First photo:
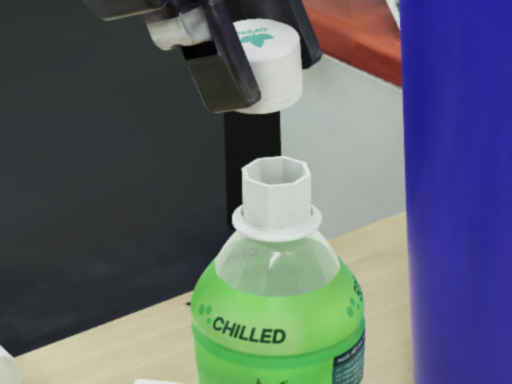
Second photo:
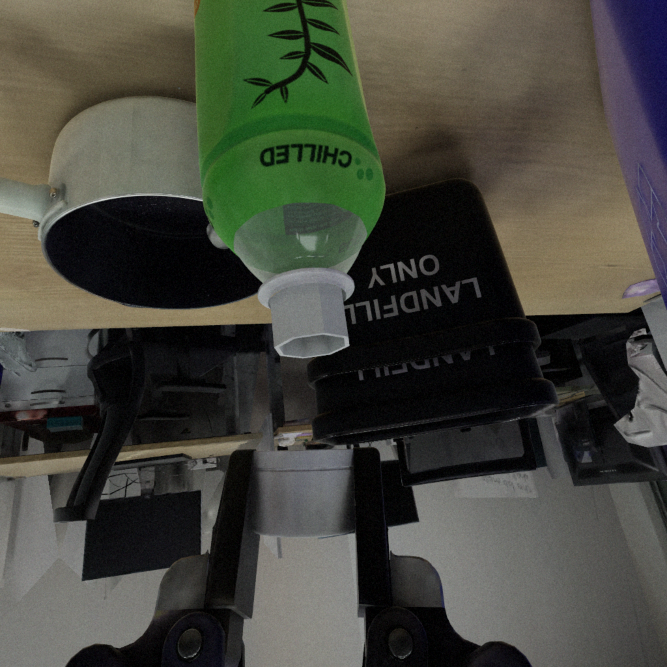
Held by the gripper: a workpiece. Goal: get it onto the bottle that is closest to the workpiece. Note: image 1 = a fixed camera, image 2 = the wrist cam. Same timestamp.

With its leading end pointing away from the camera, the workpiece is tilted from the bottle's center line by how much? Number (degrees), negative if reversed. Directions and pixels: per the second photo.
-4
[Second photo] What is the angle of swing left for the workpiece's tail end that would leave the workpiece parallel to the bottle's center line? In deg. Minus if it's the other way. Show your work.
Leading end at [305, 449]
20 mm back along its center line: [306, 525]
If it were straight, that would be at [313, 525]
The difference has a component of 7.9 px left
At about 3.69 px/mm, that's 7.9 / 3.69 = 2.1 mm
Its tail end leans asin(2.1 / 20) = 6° that way, so its leading end points right
=> -6
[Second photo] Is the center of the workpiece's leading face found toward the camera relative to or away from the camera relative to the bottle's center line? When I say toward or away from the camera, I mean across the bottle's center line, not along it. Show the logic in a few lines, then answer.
The second photo: leading end at [305, 449], bottle at [312, 346]
The first photo: leading end at [258, 91], bottle at [276, 171]
Let g be the gap along the axis, d the offset away from the second photo's camera, and s the offset to the right in the second photo
s ≈ -5.4 mm
In the second photo it looks 29.0 mm out along the axis: 0.95 g + 0.31 d + 0.01 s = 29.0
In the first photo it looks -5.6 mm across the axis (right is positive): 0.75 d + 0.67 s = -5.6
Solving: g = 31.4 mm, d = -2.6 mm
=> Toward
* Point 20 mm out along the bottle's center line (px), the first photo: [275, 119]
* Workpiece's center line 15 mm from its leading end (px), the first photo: [257, 53]
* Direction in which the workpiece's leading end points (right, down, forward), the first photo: [0.04, 0.83, 0.56]
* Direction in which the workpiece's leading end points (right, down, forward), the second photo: [-0.02, -0.96, 0.27]
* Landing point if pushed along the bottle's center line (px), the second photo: [295, 346]
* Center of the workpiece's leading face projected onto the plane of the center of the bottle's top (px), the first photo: [260, 174]
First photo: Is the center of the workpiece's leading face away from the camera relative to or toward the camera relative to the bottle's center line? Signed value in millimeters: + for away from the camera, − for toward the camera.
-2.3
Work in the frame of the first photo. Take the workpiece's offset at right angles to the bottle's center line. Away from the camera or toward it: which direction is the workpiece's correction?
Away from the camera.
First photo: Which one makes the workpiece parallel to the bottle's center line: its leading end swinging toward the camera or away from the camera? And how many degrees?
7° toward
